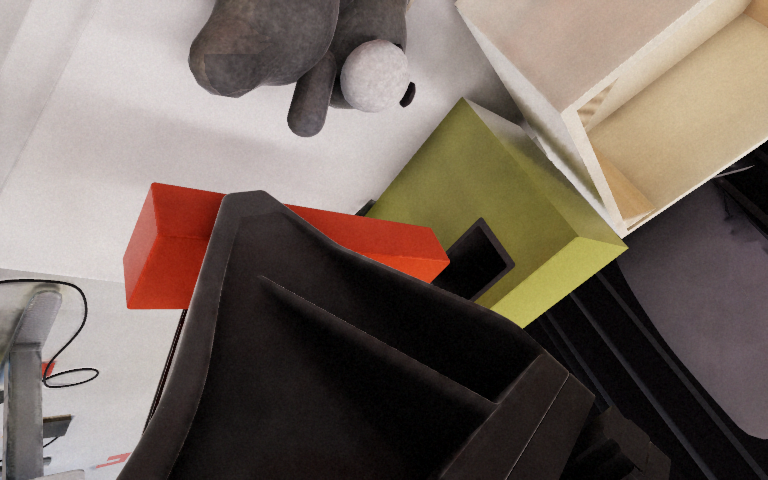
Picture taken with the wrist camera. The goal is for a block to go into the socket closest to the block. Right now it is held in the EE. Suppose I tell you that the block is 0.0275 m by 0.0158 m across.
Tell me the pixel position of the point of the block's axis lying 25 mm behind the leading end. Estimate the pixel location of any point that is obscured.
(363, 264)
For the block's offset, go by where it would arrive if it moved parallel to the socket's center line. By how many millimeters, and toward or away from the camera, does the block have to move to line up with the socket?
2 mm away from the camera.
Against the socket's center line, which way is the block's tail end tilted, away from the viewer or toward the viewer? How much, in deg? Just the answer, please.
3° away
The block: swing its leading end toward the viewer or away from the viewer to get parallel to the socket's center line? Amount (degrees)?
3° away
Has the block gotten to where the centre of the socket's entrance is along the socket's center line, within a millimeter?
No
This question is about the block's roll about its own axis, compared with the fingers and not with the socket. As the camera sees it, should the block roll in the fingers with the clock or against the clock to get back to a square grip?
against the clock
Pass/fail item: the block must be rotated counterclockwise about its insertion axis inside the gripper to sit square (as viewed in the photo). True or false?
True
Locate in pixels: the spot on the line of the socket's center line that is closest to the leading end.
(414, 267)
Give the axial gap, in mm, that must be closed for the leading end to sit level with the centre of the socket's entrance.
31 mm
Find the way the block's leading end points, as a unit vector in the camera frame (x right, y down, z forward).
[0.75, 0.09, 0.65]
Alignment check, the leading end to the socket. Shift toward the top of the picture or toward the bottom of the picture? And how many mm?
0 mm
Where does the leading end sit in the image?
(417, 268)
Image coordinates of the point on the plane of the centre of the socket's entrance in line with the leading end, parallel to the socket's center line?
(468, 272)
